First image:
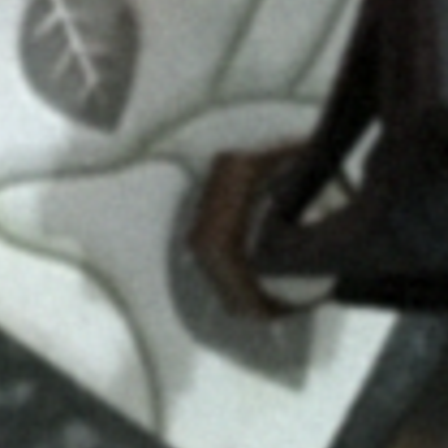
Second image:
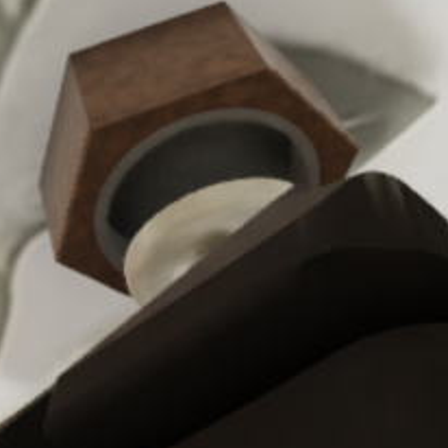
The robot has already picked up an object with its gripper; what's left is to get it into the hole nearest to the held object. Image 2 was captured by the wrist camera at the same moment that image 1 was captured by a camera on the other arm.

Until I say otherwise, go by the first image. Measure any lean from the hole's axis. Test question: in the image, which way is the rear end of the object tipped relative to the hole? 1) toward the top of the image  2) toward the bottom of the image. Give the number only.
2
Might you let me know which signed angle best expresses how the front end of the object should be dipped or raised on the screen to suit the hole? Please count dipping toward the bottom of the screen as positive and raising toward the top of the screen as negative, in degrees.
+4.8°
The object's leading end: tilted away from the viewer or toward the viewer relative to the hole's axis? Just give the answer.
Away
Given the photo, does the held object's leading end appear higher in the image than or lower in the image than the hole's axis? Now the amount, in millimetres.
Lower, 2 mm
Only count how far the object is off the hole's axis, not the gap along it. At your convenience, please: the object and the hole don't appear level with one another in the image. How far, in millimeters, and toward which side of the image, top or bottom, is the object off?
Toward the bottom, 2 mm
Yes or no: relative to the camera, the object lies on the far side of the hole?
No
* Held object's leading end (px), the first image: (300, 239)
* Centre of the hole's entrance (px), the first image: (299, 229)
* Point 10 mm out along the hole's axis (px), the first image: (323, 232)
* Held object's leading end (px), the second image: (221, 242)
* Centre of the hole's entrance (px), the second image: (210, 206)
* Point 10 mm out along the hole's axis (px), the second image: (232, 254)
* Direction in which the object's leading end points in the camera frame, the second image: [-0.34, -0.73, 0.59]
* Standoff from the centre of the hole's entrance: 4 mm
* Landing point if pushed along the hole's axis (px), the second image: (212, 223)
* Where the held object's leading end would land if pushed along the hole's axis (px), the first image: (290, 237)
